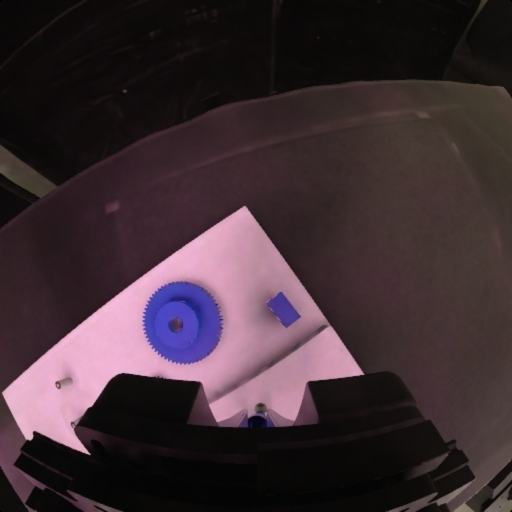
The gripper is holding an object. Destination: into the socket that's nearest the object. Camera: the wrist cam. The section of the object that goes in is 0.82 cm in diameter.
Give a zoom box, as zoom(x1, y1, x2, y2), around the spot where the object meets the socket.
zoom(200, 370, 300, 470)
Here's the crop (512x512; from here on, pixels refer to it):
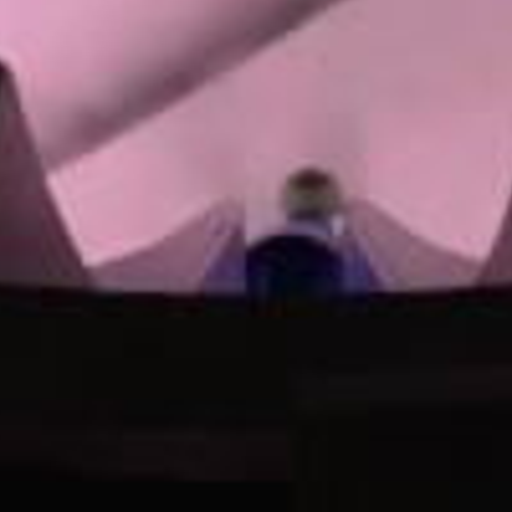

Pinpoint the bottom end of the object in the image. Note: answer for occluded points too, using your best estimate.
(307, 238)

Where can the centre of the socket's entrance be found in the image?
(310, 198)

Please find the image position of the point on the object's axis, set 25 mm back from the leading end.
(291, 278)

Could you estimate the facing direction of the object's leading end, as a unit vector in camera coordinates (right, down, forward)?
[0.09, 0.42, 0.90]

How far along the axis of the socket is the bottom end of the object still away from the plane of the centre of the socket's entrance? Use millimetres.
8.4 mm

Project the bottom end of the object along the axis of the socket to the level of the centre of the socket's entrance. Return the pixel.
(307, 213)

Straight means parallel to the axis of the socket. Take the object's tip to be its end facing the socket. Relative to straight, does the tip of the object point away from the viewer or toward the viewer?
away

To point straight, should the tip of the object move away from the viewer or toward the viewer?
toward

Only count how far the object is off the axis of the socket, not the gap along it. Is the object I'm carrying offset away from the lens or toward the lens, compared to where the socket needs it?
It's offset away from the lens.

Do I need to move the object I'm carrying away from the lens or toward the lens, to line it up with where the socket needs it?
I need to move it toward the lens.
